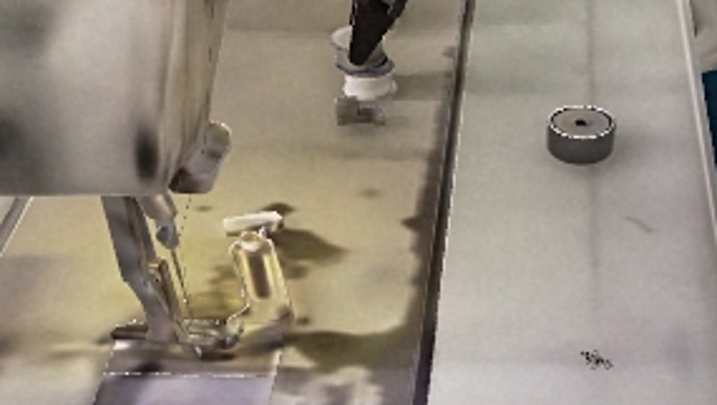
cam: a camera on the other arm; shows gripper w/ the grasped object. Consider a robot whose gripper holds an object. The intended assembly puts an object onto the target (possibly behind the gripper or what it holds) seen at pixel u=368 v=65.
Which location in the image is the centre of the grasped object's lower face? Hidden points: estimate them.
(360, 60)
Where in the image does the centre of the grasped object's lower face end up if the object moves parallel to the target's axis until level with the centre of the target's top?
(360, 65)
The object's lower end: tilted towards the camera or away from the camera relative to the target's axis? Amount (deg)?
Away, 1.2 degrees
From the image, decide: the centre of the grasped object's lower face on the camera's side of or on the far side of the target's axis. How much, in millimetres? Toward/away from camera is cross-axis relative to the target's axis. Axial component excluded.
Unclear from this view: somewhere between 4 mm to the camera's side and 7 mm to the far side. A closer look or another angle would help.
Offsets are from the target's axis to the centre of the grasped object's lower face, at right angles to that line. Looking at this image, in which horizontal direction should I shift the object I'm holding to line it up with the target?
To the right.
